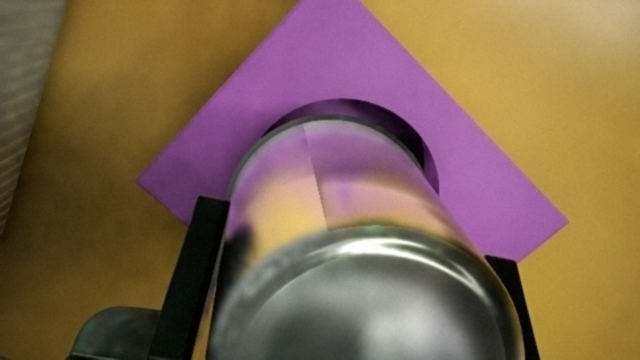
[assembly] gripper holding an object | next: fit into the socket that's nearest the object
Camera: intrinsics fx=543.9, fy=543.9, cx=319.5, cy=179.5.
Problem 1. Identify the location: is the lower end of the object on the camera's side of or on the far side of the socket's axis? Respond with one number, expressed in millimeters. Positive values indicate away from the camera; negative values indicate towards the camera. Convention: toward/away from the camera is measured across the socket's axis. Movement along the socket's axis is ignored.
+2
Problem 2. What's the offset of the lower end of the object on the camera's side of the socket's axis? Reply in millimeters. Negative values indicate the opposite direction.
-2
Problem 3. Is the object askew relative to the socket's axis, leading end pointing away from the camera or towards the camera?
away
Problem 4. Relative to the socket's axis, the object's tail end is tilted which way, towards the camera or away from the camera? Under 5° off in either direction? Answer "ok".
towards
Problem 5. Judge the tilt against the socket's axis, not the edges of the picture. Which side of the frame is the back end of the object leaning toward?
Right
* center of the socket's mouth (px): (340, 195)
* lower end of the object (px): (328, 218)
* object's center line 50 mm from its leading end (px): (344, 280)
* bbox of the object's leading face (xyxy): [224, 114, 431, 314]
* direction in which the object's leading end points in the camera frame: [-0.05, -0.22, 0.97]
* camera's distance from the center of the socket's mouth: 18.8 cm
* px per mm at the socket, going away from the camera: 2.7
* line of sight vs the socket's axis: 21°
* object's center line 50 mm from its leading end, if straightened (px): (325, 302)
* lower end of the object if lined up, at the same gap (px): (340, 212)
